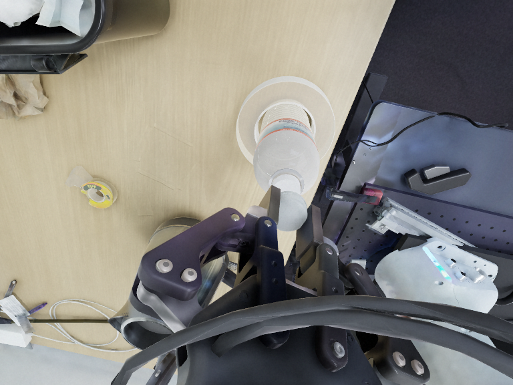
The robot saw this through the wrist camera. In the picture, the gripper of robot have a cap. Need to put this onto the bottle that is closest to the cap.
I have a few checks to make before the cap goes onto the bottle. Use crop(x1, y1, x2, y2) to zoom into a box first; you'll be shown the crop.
crop(230, 140, 330, 240)
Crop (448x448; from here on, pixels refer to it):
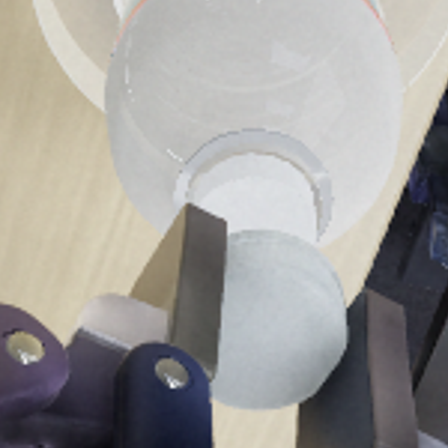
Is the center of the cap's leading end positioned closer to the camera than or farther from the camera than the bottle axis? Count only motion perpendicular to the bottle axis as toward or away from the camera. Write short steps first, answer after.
Leading end at (257, 305), bottle at (253, 233)
Gap along the axis ≈ 19.5 mm
Pushed straight on, it lands at (255, 243)
Its miss has a component of 10.4 px farther from the camera
Scale that way ≈ 4.87 px/mm
Offset = 10.4 / 4.87 = 2.1 mm
Answer: Farther
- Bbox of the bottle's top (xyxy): [190, 177, 316, 285]
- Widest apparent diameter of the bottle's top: 127 px
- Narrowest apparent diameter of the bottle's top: 108 px
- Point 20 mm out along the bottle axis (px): (254, 295)
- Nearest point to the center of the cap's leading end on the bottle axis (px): (254, 294)
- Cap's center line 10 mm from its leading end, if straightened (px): (257, 341)
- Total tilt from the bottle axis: 3°
